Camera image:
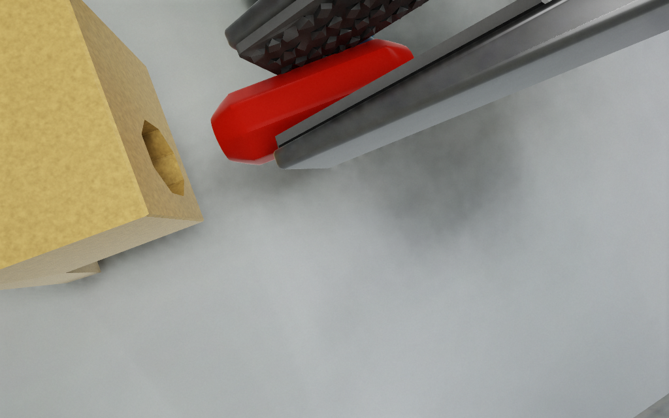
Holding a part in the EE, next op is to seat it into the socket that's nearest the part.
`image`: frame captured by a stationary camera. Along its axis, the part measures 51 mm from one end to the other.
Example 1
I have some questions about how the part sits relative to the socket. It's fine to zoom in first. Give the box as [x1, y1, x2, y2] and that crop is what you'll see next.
[90, 0, 430, 340]
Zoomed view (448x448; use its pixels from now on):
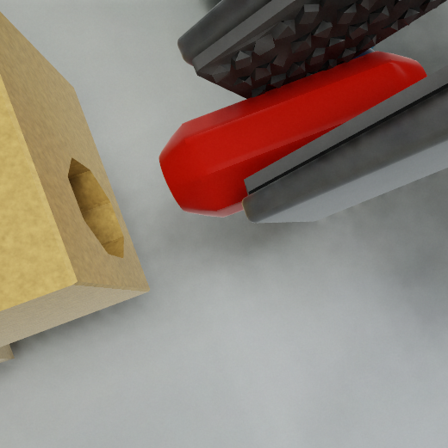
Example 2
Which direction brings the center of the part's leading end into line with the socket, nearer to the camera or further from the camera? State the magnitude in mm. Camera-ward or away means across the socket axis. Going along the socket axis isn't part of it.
0 mm
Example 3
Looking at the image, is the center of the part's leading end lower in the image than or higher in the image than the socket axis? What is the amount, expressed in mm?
0 mm
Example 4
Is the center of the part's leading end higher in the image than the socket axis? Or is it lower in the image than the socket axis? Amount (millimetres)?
0 mm
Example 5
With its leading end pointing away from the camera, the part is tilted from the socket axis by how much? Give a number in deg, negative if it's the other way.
3
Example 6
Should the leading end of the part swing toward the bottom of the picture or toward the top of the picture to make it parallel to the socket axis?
up
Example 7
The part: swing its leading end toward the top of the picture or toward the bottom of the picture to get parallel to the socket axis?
up
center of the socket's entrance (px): (98, 209)
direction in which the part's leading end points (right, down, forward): [-0.93, 0.37, -0.05]
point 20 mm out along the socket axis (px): (203, 173)
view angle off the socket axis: 74°
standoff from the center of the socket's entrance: 14 mm
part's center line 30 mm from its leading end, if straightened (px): (321, 132)
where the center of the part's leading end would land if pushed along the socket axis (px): (98, 210)
